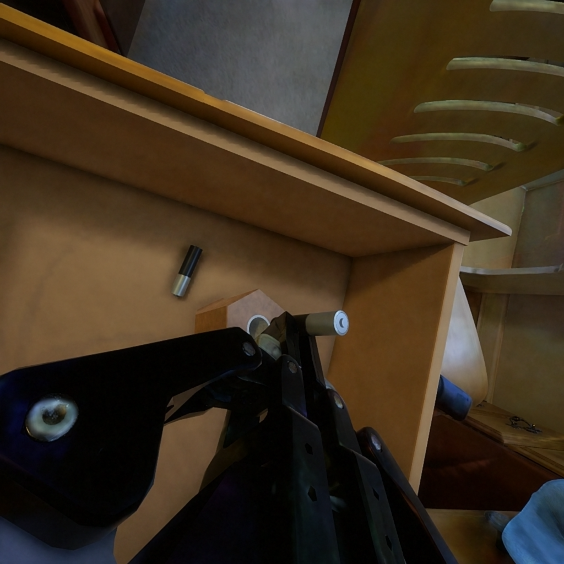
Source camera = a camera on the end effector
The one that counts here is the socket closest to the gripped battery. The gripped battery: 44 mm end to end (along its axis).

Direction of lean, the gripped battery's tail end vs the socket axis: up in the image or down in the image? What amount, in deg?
down, 3.2 degrees
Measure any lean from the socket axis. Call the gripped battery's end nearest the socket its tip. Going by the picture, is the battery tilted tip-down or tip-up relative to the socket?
tip-up
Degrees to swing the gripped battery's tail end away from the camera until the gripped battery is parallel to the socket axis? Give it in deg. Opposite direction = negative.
-0.4
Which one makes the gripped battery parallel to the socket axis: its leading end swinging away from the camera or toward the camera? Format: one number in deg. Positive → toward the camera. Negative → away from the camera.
-0.4
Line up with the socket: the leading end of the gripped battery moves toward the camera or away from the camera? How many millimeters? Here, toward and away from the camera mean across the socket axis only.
away, 5.9 mm
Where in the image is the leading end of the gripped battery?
(276, 326)
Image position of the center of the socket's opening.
(259, 330)
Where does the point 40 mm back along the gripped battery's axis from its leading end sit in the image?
(337, 323)
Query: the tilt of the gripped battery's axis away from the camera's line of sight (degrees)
40.8 degrees
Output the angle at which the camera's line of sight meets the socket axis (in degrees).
36.6 degrees
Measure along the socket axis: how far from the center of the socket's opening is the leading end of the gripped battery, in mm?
23.5 mm
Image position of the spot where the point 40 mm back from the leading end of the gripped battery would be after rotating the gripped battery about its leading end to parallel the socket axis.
(335, 318)
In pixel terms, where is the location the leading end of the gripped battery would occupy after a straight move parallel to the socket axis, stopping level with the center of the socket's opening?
(251, 330)
